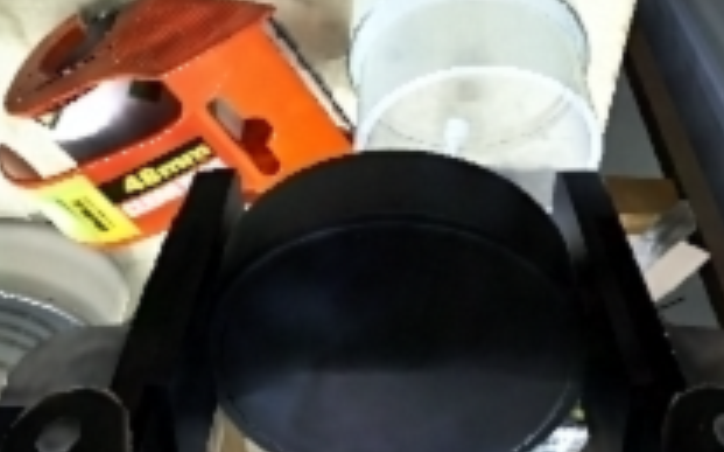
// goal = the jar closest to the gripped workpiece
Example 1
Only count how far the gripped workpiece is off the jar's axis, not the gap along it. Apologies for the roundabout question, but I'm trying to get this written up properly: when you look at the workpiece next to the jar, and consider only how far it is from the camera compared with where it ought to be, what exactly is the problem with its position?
It's too far from the camera

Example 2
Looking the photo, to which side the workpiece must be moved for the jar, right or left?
Right

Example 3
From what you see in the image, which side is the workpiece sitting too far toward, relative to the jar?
The left

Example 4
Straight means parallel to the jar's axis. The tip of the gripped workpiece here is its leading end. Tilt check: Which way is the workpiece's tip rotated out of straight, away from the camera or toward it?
The tip is rotated 11° away from the camera.
